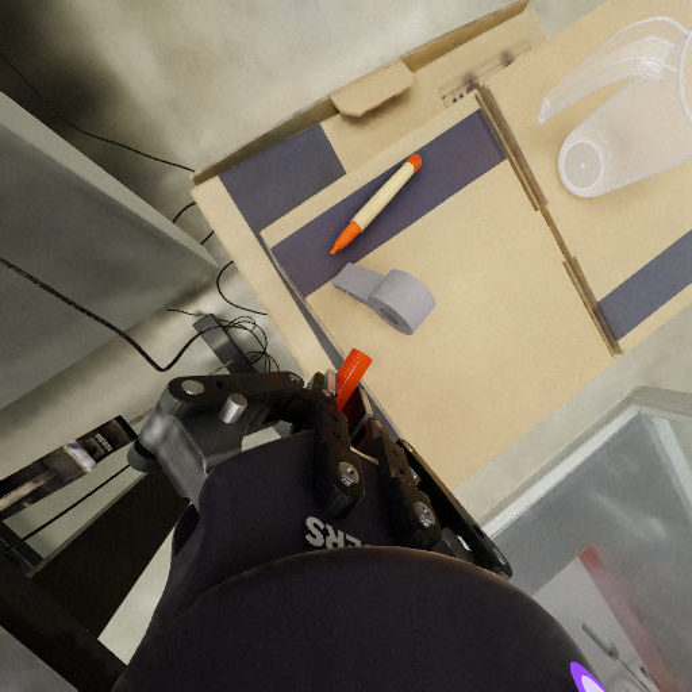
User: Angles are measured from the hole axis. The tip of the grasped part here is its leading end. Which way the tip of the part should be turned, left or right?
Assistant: It should be turned to the right.
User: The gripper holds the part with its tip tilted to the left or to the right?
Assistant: The tip is tilted to the left.
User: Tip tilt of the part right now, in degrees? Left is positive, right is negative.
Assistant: +8.7°
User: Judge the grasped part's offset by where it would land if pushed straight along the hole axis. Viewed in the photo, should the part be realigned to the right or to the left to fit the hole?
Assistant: Left
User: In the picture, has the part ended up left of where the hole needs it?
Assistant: No
